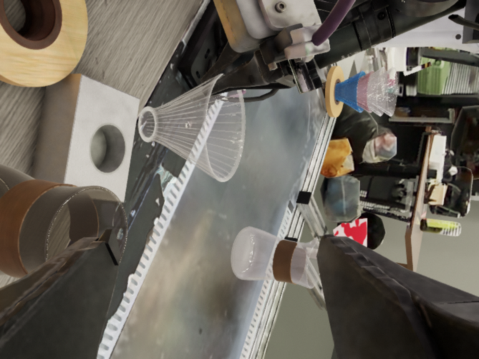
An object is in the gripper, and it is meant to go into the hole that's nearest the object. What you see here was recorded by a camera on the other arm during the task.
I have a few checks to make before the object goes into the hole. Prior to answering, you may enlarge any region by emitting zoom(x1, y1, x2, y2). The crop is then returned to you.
zoom(60, 40, 250, 230)
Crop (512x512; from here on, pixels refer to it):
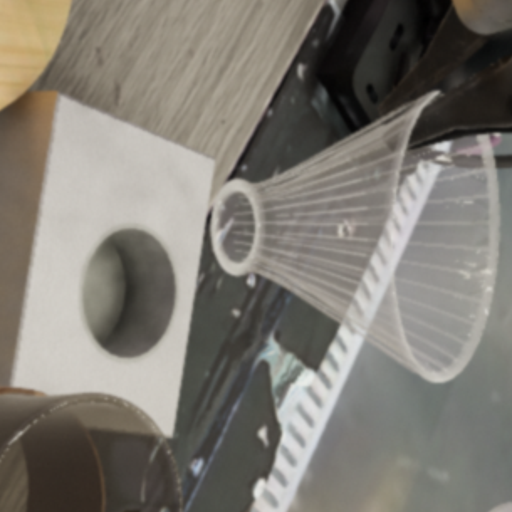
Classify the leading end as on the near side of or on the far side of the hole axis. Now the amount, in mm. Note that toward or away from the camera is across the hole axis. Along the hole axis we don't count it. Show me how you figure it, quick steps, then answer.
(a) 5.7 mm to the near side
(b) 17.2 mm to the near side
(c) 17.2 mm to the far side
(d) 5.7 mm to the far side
Leading end at [235, 227], hole at [131, 293]
Gap along the axis ≈ 30.5 mm
Pushed straight in, it lands at [168, 224]
Its miss has a component of 34.0 px to the far side
Scale that way ≈ 1.98 px/mm
Offset = 34.0 / 1.98 = 17.2 mm
Answer: c
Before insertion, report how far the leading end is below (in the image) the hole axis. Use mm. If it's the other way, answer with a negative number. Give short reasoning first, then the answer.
Leading end at [235, 227], hole at [131, 293]
Gap along the axis ≈ 30.5 mm
Pushed straight in, it lands at [168, 224]
Its miss has a component of 71.8 px toward the top of the picture
Scale that way ≈ 2.82 px/mm
Offset = 71.8 / 2.82 = 25.5 mm
Answer: -25.5
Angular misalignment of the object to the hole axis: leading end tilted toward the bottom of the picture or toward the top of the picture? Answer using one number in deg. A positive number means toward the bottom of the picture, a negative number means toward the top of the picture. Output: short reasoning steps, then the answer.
Leading end at [235, 227]
50 mm back along its center line: [365, 232]
If it were straight, that would be at [354, 233]
The difference has a component of 2.1 px toward the top of the picture
At about 3.01 px/mm, that's 2.1 / 3.01 = 0.7 mm
Its back end leans asin(0.7 / 50) = 1° that way, so its leading end points toward the bottom of the picture
Answer: 1
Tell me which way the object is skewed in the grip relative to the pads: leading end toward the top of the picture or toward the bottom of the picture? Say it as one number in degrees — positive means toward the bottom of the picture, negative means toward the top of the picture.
-23
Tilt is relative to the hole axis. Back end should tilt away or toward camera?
toward
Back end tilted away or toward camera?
away
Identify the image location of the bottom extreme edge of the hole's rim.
[128, 358]
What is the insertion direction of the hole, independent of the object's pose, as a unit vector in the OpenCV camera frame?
[-0.88, -0.09, 0.46]
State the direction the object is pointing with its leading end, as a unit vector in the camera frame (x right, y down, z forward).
[-0.94, -0.07, 0.33]
